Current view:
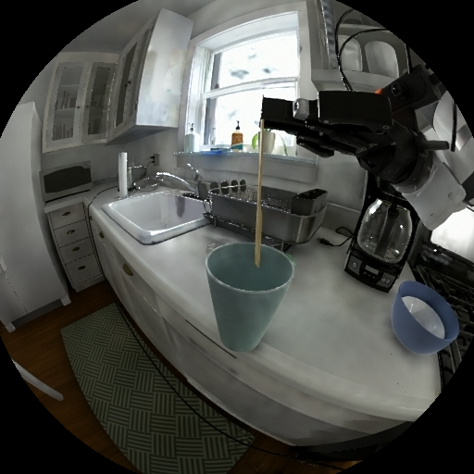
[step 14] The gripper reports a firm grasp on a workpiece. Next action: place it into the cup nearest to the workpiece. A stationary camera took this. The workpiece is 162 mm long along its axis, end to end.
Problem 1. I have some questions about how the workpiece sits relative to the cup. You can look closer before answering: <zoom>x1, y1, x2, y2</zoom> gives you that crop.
<zoom>150, 120, 360, 330</zoom>
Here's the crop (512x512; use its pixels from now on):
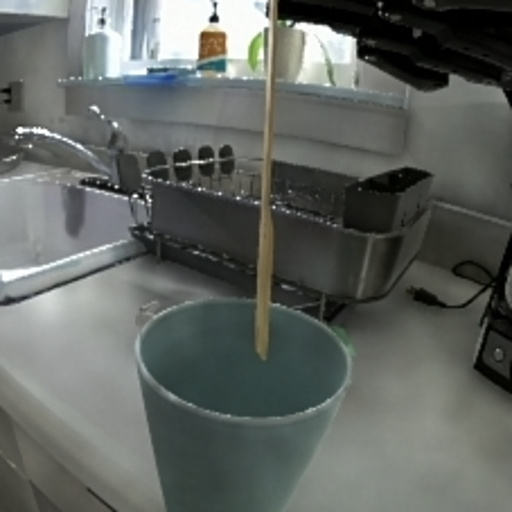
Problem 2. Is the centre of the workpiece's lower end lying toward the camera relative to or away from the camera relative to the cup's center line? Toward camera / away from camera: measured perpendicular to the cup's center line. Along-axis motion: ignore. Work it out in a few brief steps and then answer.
Lower end at (259, 348), cup at (245, 346)
Gap along the axis ≈ 4.6 mm
Pushed straight in, it lands at (258, 358)
Its miss has a component of 10.1 px toward the camera
Scale that way ≈ 1.39 px/mm
Offset = 10.1 / 1.39 = 7.3 mm
Answer: toward
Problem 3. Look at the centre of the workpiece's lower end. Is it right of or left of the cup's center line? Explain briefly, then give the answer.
Lower end at (259, 348), cup at (245, 346)
Gap along the axis ≈ 4.6 mm
Pushed straight in, it lands at (258, 358)
Its miss has a component of 14.1 px right
Scale that way ≈ 2.54 px/mm
Offset = 14.1 / 2.54 = 5.6 mm
Answer: right
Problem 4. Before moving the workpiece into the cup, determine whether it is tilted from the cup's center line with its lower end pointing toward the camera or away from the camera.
toward
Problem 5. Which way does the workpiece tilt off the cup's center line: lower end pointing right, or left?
right
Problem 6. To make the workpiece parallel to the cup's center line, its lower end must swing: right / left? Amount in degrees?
4 degrees left
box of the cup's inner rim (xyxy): [140, 299, 347, 416]
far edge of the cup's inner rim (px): (253, 300)
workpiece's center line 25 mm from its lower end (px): (264, 283)
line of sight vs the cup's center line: 58 degrees
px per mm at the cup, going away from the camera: 1.3
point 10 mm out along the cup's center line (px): (248, 324)
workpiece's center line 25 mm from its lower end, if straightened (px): (268, 288)
